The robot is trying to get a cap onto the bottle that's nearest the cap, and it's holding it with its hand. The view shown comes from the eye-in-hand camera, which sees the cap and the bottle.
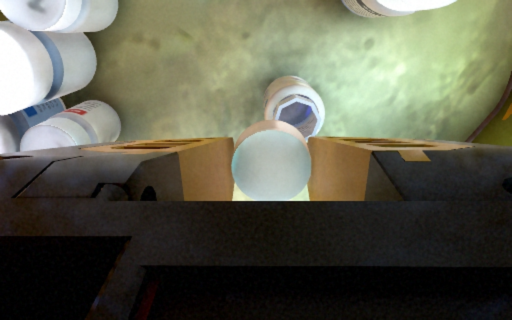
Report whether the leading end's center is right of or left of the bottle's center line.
left
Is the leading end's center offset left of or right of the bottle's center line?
left
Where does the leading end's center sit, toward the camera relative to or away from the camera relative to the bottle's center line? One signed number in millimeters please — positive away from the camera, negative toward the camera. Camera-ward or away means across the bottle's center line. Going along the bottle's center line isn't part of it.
+0.3
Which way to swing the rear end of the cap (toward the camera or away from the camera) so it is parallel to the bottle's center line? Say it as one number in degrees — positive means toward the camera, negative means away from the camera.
+1.5
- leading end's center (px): [271, 155]
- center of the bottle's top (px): [297, 121]
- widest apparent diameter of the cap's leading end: 75 px
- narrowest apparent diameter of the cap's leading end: 69 px
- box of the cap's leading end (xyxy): [233, 119, 308, 188]
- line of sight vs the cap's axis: 21.4°
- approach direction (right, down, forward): [0.00, -0.34, 0.94]
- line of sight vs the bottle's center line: 15.5°
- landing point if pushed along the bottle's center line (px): [268, 130]
